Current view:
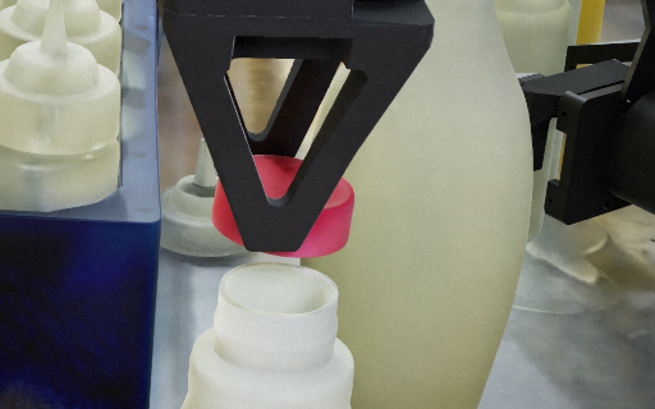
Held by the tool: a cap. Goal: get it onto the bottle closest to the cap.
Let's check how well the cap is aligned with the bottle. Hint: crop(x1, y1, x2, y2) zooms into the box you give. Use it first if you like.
crop(180, 160, 380, 360)
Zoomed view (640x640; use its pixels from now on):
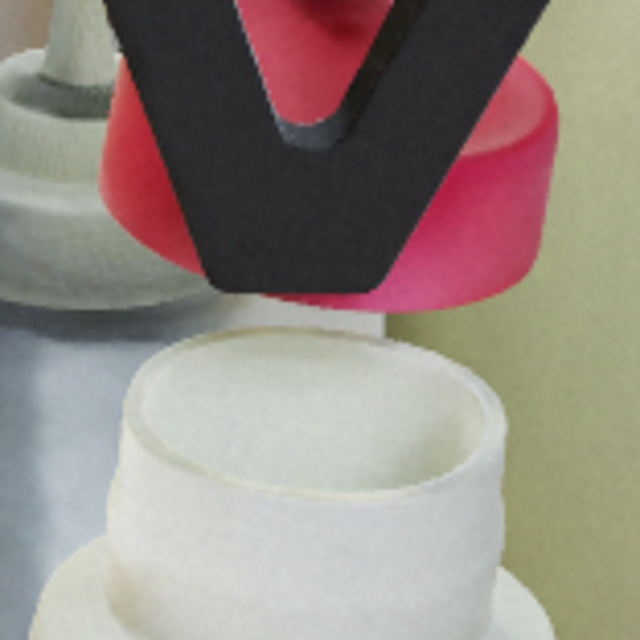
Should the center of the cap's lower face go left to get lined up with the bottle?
No
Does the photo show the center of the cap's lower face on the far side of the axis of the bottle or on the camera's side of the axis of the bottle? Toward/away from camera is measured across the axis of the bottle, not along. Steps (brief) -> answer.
Lower end at [318, 213], bottle at [316, 409]
Gap along the axis ≈ 11.8 mm
Pushed straight on, it lands at [307, 335]
Its miss has a component of 72.8 px away from the camera
Scale that way ≈ 5.22 px/mm
Offset = 72.8 / 5.22 = 13.9 mm
Final answer: Far side
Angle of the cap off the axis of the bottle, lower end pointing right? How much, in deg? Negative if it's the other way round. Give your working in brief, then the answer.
Lower end at [318, 213]
10 mm back along its center line: [337, 108]
If it were straight, that would be at [327, 108]
The difference has a component of 9.6 px right
At about 11.75 px/mm, that's 9.6 / 11.75 = 0.8 mm
Its rear end leans asin(0.8 / 10) = 5° that way, so its lower end points left
Final answer: -5
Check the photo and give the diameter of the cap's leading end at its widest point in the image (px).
448 px
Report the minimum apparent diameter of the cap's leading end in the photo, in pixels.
183 px
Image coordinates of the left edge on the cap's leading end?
[96, 177]
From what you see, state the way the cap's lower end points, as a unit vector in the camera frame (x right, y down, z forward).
[-0.17, 0.90, 0.40]
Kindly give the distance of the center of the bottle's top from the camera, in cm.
63.4 cm
